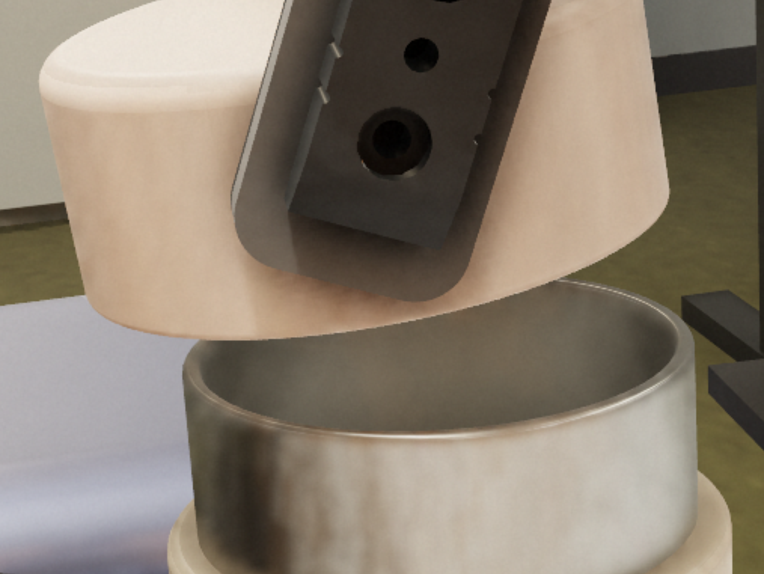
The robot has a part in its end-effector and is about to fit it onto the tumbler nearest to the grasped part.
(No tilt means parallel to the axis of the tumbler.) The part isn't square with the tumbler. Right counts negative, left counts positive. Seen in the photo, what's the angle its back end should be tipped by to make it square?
-6.3°

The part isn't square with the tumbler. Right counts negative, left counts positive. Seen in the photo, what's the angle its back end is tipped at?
6.3°

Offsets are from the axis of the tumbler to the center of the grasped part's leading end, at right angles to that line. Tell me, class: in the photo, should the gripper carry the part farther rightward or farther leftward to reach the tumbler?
It should carry it farther rightward.

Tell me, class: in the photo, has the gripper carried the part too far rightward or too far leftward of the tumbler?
It has carried it too far leftward.

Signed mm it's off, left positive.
6 mm
